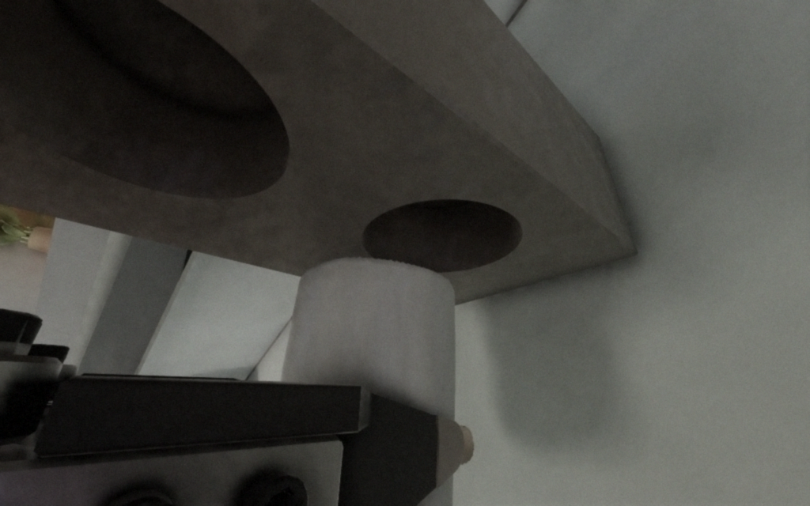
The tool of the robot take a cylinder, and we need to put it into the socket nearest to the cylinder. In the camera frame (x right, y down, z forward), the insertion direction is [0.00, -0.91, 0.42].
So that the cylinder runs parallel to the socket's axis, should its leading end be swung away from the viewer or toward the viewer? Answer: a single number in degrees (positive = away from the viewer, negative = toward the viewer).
2
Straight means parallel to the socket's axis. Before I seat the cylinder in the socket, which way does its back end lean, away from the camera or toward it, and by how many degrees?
Away from the camera, by 2 degrees.
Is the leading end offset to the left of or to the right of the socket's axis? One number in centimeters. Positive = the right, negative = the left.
-1.6
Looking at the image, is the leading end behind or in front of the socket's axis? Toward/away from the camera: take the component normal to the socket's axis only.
behind
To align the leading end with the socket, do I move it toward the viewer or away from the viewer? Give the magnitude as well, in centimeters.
0.5 cm toward
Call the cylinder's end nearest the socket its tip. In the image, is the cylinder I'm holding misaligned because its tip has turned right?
Yes
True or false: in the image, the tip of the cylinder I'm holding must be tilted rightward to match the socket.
False
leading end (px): [379, 281]
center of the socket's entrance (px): [440, 243]
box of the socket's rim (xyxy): [361, 199, 522, 272]
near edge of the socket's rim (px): [449, 198]
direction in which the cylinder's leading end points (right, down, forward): [0.06, -0.92, 0.38]
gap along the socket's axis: 0.8 cm
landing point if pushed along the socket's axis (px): [380, 253]
